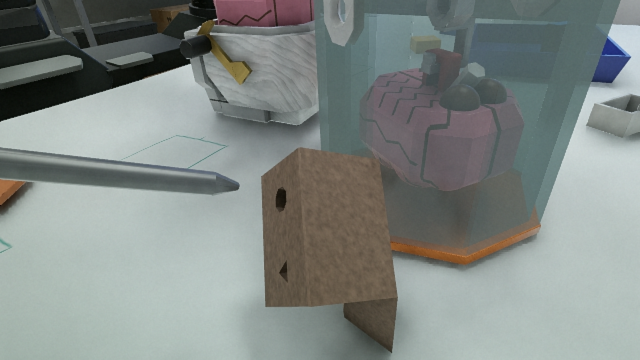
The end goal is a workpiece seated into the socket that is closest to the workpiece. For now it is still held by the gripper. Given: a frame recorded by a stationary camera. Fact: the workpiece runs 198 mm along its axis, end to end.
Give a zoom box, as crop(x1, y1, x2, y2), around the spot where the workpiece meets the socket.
crop(90, 70, 320, 300)
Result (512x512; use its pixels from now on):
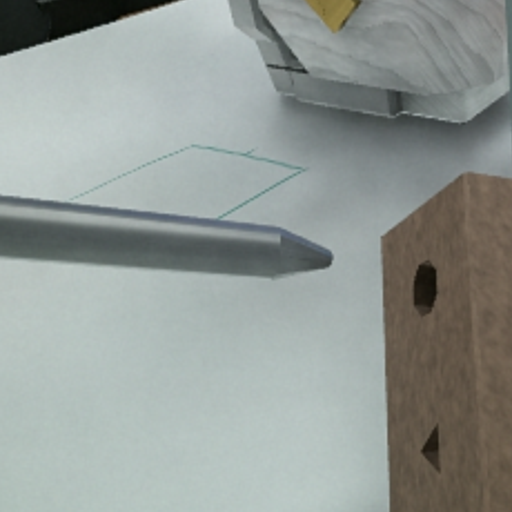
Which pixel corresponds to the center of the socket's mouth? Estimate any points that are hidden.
(424, 288)
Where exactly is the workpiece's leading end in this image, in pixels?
(331, 258)
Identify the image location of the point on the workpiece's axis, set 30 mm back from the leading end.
(48, 231)
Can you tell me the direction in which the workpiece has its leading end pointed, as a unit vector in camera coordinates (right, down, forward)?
[0.86, 0.10, 0.50]
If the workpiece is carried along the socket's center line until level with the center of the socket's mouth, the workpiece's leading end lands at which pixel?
(420, 266)
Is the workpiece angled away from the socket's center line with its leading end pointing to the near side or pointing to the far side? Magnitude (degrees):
near side, 1°
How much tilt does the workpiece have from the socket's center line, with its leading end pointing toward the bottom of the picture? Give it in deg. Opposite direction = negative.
1
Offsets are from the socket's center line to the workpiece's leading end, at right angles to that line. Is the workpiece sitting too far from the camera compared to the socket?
Yes
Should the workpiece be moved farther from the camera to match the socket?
No
